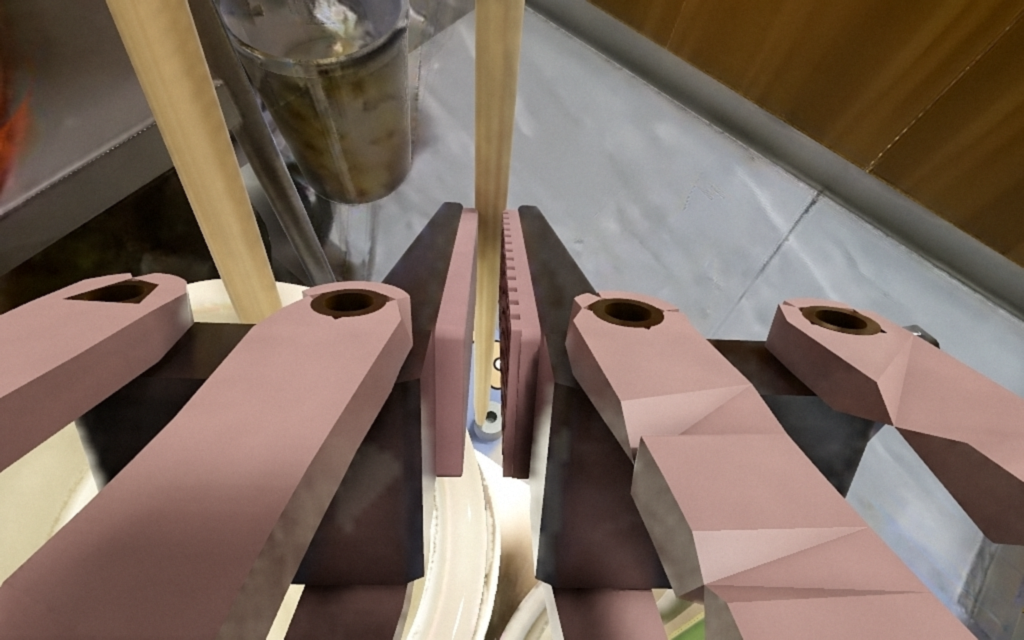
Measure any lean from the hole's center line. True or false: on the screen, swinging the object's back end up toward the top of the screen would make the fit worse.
True

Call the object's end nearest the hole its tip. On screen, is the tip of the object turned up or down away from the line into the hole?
down

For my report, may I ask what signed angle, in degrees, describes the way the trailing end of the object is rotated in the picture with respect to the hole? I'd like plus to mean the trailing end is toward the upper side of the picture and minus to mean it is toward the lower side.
+2°

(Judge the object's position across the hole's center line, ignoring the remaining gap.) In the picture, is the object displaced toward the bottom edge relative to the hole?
Yes

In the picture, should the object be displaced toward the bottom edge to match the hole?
No

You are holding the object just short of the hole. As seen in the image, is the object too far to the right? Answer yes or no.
No

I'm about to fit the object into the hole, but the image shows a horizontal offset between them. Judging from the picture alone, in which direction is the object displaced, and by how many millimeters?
Left, 5 mm.
